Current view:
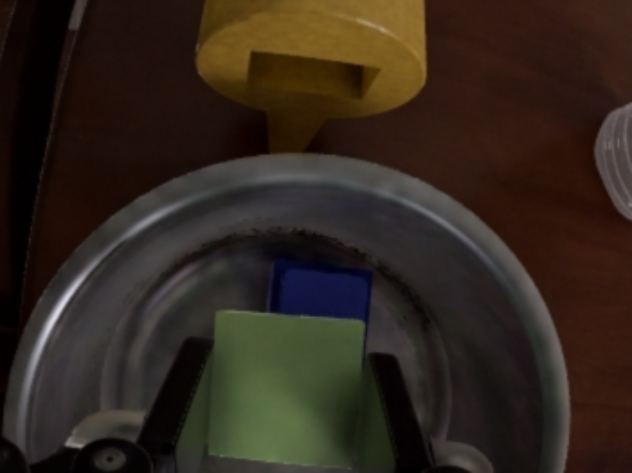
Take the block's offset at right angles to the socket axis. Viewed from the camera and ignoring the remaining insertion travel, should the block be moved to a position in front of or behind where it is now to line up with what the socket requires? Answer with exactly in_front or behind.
behind

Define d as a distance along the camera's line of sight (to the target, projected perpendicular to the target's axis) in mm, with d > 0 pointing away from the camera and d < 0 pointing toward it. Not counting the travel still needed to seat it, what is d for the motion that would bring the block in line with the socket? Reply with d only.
4.9

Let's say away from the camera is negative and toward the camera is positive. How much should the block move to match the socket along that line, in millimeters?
-4.9 mm
